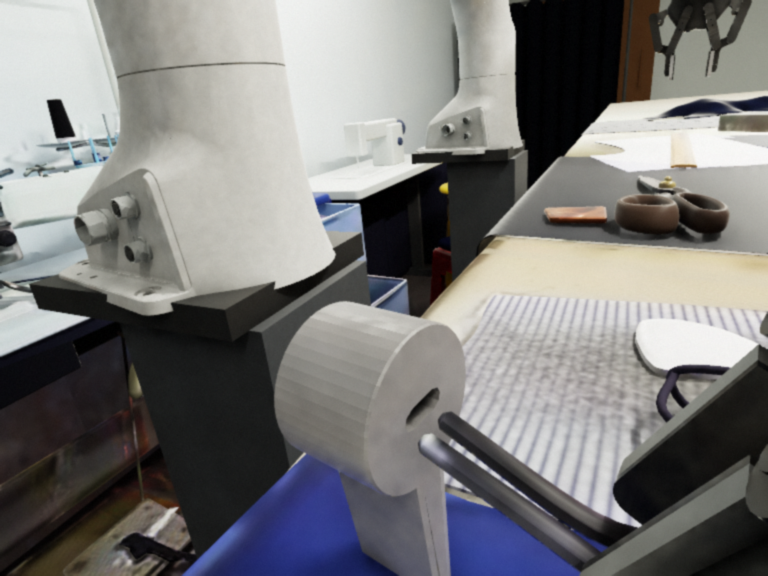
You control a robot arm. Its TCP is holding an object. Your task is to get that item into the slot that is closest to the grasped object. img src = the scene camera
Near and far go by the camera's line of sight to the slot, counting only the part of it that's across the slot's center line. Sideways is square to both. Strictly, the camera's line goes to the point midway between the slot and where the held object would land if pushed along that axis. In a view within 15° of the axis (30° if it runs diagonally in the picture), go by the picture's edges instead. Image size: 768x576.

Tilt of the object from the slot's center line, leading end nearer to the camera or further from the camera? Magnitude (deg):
Nearer, 14°
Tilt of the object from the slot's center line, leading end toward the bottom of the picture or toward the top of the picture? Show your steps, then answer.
Leading end at (430, 427)
30 mm back along its center line: (572, 533)
If it were straight, that would be at (588, 489)
The difference has a component of 50.1 px toward the bottom of the picture
At about 6.33 px/mm, that's 50.1 / 6.33 = 7.9 mm
Its rear end leans asin(7.9 / 30) = 15° that way, so its leading end points toward the top of the picture
So: Up
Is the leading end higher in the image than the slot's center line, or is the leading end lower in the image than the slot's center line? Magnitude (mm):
Lower, 2.9 mm
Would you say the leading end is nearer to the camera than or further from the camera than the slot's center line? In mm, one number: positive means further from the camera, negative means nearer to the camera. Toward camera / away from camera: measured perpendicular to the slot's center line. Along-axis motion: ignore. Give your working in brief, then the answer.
Leading end at (430, 427), slot at (423, 409)
Gap along the axis ≈ 4.7 mm
Pushed straight in, it lands at (411, 419)
Its miss has a component of 7.6 px nearer to the camera
Scale that way ≈ 2.37 px/mm
Offset = 7.6 / 2.37 = 3.2 mm
So: -3.2
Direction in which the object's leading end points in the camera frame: [-0.76, -0.47, 0.45]
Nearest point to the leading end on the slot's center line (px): (442, 416)
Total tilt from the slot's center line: 20°
